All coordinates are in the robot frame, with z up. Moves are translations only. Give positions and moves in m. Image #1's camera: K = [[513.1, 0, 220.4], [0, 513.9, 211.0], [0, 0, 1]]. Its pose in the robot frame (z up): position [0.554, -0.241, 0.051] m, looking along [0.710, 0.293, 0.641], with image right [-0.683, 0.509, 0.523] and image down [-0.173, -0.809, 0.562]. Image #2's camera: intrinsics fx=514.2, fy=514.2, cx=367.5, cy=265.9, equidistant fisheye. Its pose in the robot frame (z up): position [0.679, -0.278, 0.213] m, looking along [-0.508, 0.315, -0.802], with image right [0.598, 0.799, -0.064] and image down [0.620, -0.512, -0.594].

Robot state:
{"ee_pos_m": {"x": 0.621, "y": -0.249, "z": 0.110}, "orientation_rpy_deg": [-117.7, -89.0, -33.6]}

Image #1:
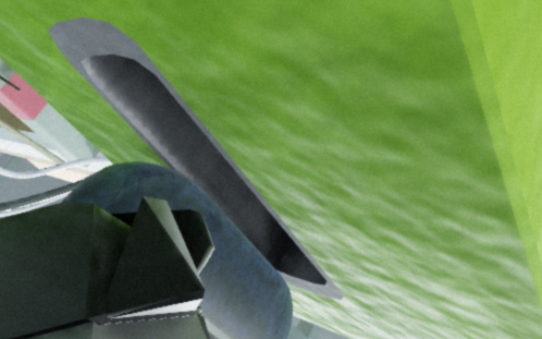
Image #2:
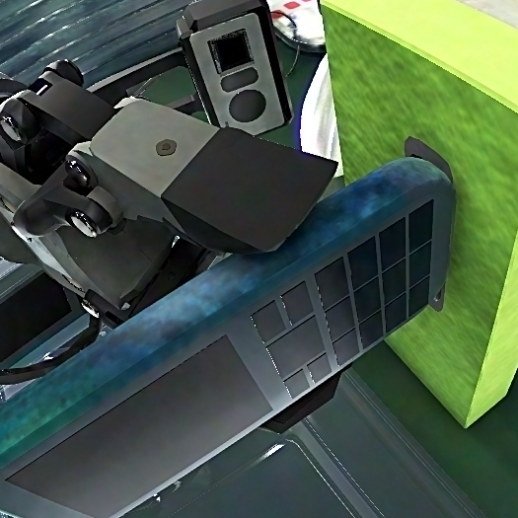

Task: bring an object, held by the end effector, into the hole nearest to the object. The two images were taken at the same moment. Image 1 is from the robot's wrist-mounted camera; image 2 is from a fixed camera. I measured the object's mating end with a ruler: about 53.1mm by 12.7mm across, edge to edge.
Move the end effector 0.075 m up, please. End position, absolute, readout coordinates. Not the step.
{"x": 0.621, "y": -0.249, "z": 0.185}

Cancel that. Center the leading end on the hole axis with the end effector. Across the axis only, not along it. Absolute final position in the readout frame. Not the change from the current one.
{"x": 0.615, "y": -0.249, "z": 0.099}
